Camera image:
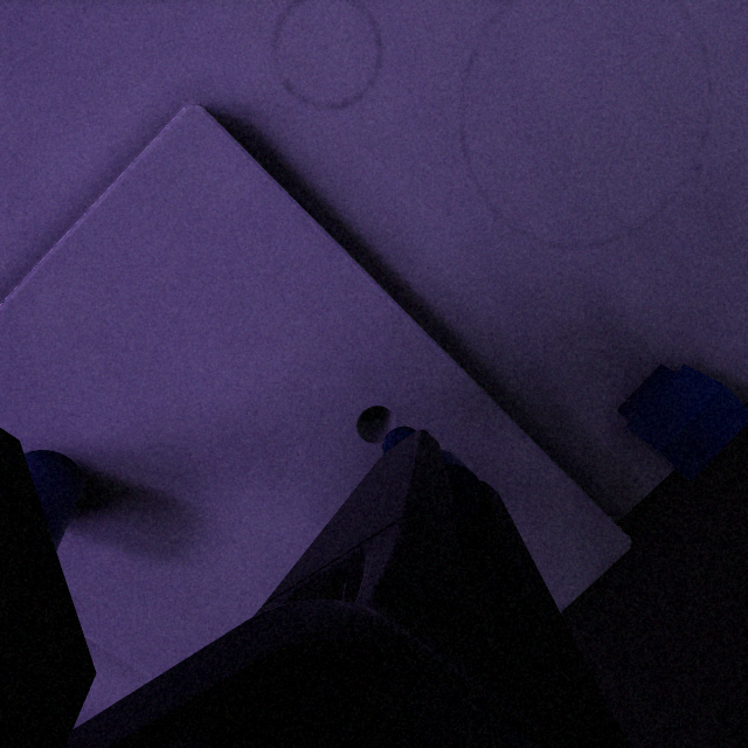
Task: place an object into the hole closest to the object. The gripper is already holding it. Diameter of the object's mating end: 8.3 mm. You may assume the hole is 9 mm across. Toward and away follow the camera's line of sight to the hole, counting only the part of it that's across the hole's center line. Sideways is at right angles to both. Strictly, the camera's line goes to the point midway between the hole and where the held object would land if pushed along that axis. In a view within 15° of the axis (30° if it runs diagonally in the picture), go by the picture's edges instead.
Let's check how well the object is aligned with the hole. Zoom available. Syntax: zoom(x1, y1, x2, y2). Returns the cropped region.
zoom(320, 350, 460, 490)
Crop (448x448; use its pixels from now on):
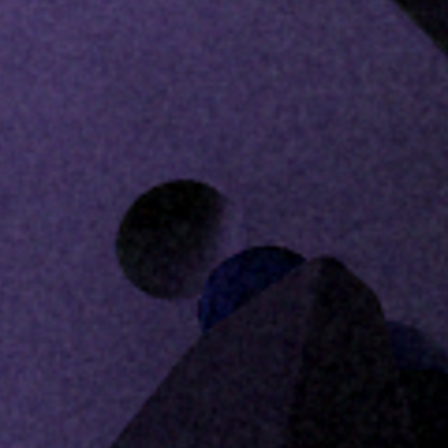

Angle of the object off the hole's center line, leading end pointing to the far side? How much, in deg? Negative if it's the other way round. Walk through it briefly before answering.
If it were straight, the object would be seen about 26° from end-on
It's seen about 25° from end-on
Its rear end leans 26 - 25 = 1° to the near side, so its leading end points to the far side
Final answer: 1

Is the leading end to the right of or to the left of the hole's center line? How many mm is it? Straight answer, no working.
right, 2.7 mm

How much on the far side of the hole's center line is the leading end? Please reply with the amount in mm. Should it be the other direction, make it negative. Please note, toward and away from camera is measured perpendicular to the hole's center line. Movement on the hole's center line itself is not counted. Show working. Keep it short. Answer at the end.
Leading end at (258, 302), hole at (181, 241)
Gap along the axis ≈ 18.3 mm
Pushed straight in, it lands at (203, 202)
Its miss has a component of 23.9 px to the near side
Scale that way ≈ 12.91 px/mm
Offset = 23.9 / 12.91 = 1.9 mm
Final answer: -1.9

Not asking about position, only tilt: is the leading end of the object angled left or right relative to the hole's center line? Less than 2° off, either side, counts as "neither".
left
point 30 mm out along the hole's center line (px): (272, 426)
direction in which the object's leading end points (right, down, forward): [-0.24, -0.23, 0.94]
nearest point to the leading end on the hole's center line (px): (232, 345)
